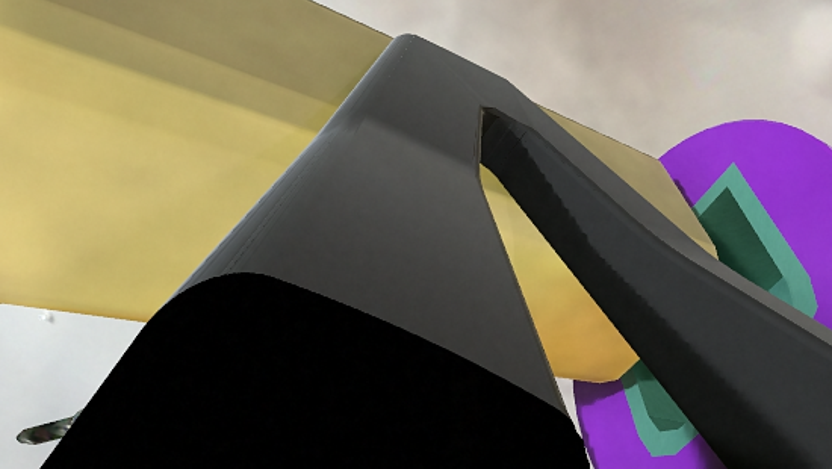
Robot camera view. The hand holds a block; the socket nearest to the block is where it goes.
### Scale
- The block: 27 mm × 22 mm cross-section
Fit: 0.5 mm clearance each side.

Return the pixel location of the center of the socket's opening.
[694, 311]

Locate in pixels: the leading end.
[635, 275]

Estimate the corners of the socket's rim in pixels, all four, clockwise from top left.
[727, 186], [806, 313], [658, 447], [612, 310]

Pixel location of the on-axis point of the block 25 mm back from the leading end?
[498, 236]

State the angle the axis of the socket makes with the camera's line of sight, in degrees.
46.4

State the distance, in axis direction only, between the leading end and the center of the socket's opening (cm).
0.4

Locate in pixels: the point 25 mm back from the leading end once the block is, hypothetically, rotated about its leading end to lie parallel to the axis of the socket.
[487, 226]

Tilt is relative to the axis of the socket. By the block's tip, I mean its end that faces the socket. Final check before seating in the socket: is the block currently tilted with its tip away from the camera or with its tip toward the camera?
It is tilted with its tip 7.9° away from the camera.

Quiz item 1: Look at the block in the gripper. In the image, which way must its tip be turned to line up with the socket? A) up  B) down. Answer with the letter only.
B

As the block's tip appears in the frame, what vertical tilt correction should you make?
Tip tilted down

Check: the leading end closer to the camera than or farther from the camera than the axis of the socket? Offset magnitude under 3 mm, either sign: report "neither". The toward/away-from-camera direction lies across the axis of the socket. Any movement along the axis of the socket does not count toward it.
Farther

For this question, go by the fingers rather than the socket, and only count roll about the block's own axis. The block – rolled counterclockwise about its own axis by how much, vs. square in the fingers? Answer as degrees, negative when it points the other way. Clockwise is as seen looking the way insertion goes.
-0.7

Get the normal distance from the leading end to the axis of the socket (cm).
0.9
